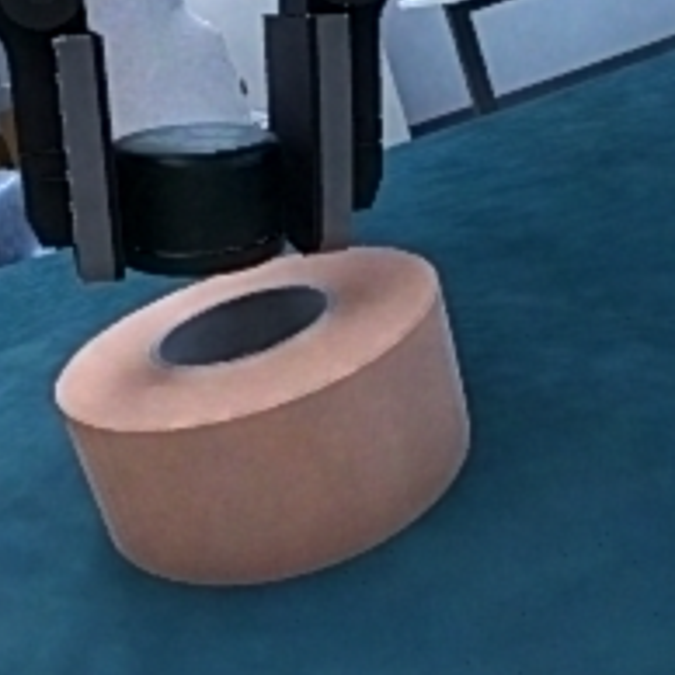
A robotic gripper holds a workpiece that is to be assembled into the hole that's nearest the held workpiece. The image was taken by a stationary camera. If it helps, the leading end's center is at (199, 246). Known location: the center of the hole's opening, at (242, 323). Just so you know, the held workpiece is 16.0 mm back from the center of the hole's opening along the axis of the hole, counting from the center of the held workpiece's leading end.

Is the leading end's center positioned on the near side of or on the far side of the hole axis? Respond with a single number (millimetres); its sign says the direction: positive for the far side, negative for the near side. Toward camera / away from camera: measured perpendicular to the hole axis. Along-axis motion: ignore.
-1
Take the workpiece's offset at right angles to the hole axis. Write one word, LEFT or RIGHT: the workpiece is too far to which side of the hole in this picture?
LEFT
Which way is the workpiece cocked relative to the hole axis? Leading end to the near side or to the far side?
far side
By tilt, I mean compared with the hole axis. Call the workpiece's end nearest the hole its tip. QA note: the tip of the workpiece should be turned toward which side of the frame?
Right
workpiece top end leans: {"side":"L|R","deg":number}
{"side":"R","deg":15}
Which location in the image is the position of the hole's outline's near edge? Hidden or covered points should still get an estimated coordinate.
(253, 354)
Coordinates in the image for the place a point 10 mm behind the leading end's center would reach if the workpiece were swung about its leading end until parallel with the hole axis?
(180, 191)
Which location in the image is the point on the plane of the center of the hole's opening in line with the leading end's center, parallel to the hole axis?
(227, 331)
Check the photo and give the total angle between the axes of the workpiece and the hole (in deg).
16
